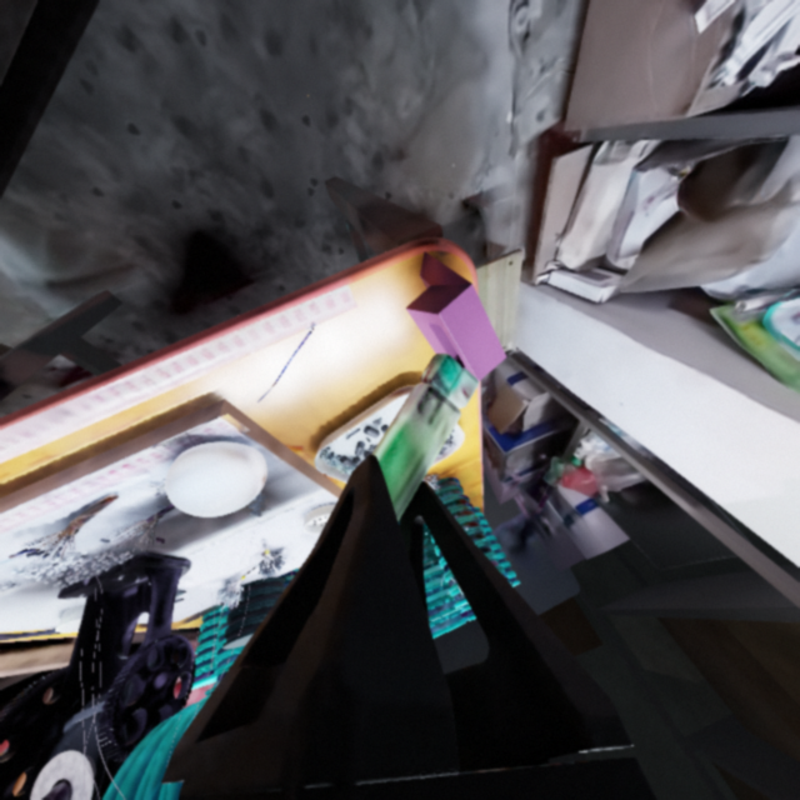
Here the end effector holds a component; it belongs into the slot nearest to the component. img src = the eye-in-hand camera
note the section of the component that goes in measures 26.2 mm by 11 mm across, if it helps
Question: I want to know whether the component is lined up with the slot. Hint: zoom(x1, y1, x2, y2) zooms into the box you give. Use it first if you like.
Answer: zoom(270, 260, 570, 560)
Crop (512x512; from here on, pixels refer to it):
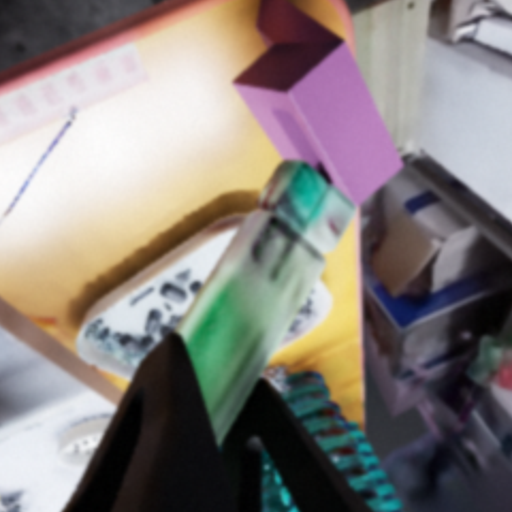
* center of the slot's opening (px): (303, 147)
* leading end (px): (324, 181)
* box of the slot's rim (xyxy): [268, 106, 337, 188]
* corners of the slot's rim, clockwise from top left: (268, 106), (291, 112), (337, 188), (312, 176)
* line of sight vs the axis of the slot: 74.0°
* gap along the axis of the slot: 6 mm
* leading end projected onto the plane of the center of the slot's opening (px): (339, 168)
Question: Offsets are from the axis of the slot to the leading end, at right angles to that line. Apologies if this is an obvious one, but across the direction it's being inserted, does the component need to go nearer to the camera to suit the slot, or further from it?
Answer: further
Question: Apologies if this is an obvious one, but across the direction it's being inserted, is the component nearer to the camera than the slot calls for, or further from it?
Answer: nearer
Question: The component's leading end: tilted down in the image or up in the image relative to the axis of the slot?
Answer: up
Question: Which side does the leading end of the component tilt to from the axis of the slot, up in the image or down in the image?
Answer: up
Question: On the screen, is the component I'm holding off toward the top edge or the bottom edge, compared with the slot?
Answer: bottom
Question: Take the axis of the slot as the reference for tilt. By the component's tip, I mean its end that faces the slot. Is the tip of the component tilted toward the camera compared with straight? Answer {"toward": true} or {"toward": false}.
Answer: {"toward": false}
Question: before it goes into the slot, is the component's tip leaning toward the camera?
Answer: no
